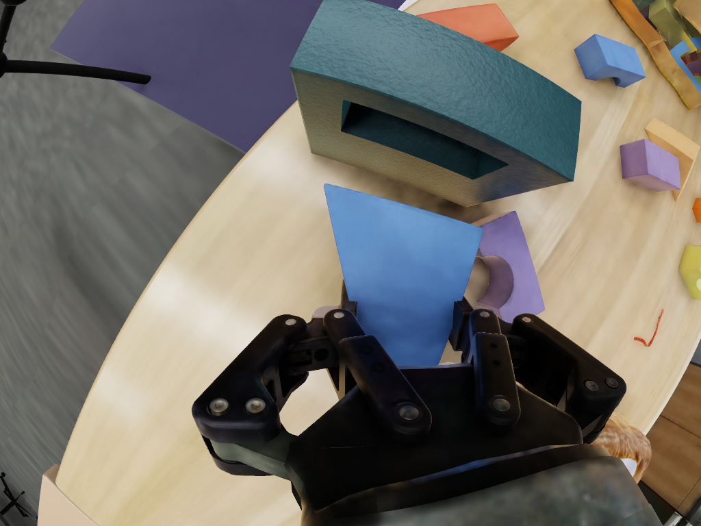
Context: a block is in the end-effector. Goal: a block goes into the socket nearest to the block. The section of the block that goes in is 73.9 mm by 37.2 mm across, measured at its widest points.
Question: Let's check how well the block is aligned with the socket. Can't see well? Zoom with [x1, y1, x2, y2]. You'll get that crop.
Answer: [190, 0, 580, 390]
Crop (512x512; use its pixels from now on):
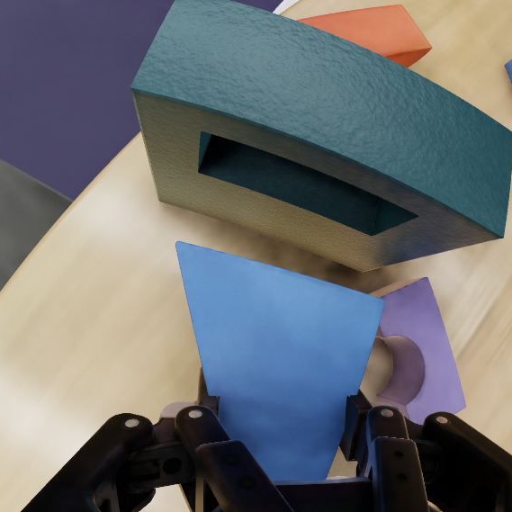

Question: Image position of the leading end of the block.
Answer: (277, 268)

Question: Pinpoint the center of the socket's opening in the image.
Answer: (300, 188)

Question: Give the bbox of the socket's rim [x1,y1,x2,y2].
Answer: [197, 130, 419, 236]

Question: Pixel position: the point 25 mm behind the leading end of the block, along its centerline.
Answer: (259, 334)

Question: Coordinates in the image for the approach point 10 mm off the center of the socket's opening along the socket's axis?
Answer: (293, 213)

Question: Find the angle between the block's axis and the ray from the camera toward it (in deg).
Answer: 88

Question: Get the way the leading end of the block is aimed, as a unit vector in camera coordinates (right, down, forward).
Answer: [0.25, -0.95, -0.18]

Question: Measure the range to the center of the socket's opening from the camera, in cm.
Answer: 15.1 cm

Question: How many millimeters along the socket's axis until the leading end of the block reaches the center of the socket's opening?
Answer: 28.9 mm

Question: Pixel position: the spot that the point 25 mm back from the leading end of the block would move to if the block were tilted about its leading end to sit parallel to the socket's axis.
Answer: (256, 333)

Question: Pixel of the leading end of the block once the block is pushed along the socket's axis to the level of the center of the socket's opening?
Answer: (298, 198)

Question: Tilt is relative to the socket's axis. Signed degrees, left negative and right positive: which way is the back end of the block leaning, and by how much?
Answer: +2°

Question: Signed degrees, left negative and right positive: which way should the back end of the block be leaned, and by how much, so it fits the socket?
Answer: -2°

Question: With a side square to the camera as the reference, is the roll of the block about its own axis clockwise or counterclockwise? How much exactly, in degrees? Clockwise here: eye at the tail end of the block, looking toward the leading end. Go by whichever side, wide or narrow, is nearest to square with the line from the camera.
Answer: 10° clockwise

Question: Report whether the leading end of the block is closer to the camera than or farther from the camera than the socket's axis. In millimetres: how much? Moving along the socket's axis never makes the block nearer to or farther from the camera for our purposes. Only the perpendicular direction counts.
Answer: 10.4 mm farther

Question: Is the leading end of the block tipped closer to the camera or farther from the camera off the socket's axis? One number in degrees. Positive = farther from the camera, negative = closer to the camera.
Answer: -8
